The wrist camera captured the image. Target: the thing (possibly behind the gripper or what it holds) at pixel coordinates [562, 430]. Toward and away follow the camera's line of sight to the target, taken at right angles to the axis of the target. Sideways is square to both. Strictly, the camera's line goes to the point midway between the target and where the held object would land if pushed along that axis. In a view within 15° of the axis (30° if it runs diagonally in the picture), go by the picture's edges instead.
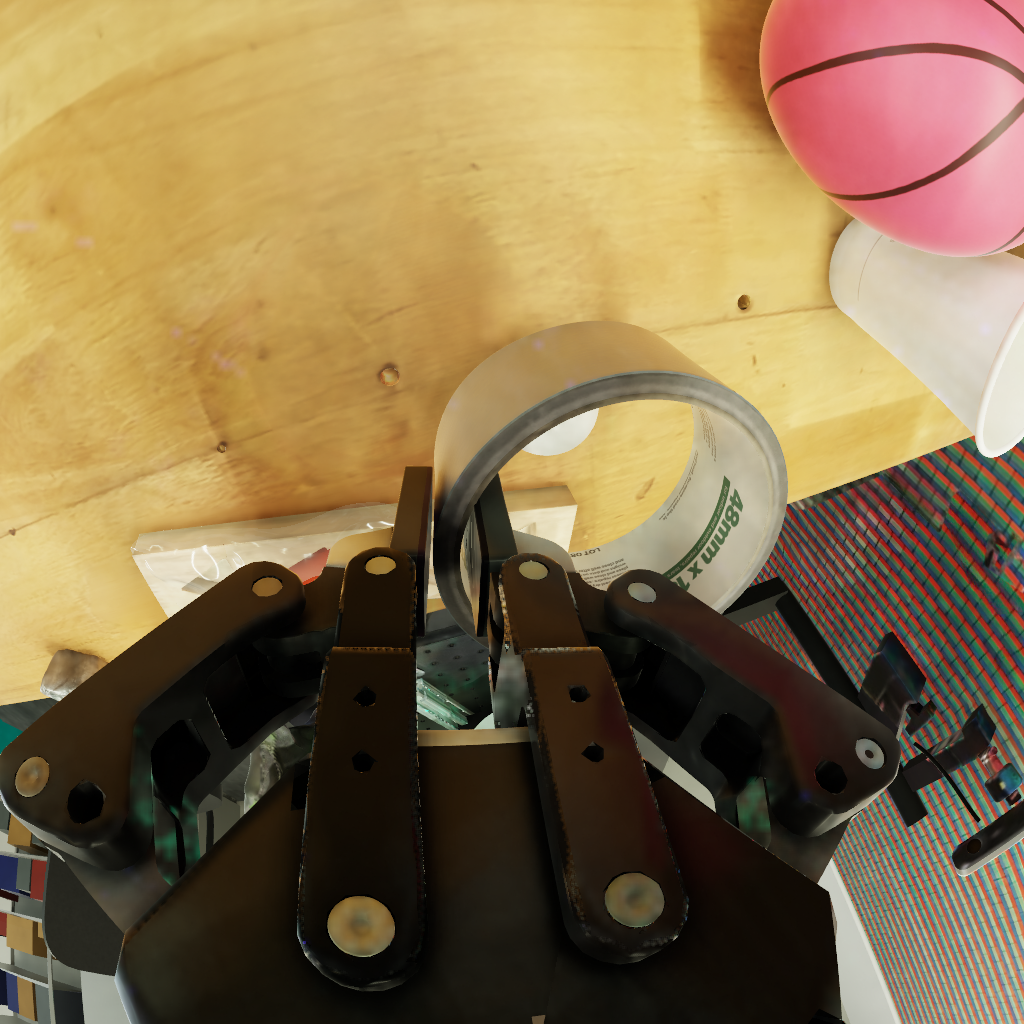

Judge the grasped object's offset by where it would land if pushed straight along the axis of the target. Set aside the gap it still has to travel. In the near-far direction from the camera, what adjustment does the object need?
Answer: Move it farther from the camera.
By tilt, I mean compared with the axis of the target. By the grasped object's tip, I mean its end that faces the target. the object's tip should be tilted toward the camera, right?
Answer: yes
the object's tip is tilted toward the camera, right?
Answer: no
